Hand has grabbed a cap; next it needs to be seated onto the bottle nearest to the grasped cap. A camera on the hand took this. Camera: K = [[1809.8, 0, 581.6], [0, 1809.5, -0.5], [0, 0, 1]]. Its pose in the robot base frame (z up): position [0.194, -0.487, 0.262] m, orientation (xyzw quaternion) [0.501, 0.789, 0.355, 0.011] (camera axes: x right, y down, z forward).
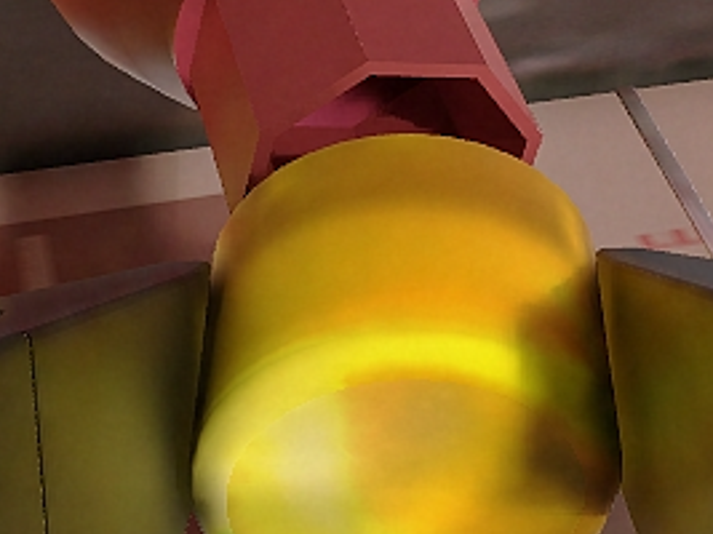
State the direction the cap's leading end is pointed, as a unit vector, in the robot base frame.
[-0.12, 0.23, -0.97]
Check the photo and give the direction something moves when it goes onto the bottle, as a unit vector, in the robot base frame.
[0.00, 0.00, -1.00]
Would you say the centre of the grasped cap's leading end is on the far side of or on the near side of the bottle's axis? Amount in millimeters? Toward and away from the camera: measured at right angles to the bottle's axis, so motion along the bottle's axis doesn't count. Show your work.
Leading end at [406, 265], bottle at [392, 182]
Gap along the axis ≈ 5.2 mm
Pushed straight on, it lands at [391, 226]
Its miss has a component of 40.9 px to the far side
Scale that way ≈ 7.81 px/mm
Offset = 40.9 / 7.81 = 5.2 mm
Answer: Far side, 5.2 mm
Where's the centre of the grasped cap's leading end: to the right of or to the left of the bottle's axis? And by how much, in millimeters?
Left, 1.6 mm
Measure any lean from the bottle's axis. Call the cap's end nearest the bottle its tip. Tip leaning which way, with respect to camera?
Away from the camera.
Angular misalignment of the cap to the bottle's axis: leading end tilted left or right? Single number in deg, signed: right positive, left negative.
14
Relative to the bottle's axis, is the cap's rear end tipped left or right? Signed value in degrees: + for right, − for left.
-14
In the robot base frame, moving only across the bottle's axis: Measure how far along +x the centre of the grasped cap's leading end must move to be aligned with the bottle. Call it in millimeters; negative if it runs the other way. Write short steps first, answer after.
Move right ≈ 1.6 mm, along [-0.69, 0.72, 0.00]
Move to the far side ≈ -5.2 mm, along [0.72, 0.69, 0.00]
x: 1.6 × -0.69 + -5.2 × 0.72 = -4.8 mm
Answer: -4.8
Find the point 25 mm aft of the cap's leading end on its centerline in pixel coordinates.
[407, 488]
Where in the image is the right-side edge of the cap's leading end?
[585, 224]
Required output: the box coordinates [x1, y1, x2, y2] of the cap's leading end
[221, 124, 588, 390]
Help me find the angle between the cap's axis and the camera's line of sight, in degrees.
44°
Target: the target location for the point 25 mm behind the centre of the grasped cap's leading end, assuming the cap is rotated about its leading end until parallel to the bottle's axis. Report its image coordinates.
[490, 479]
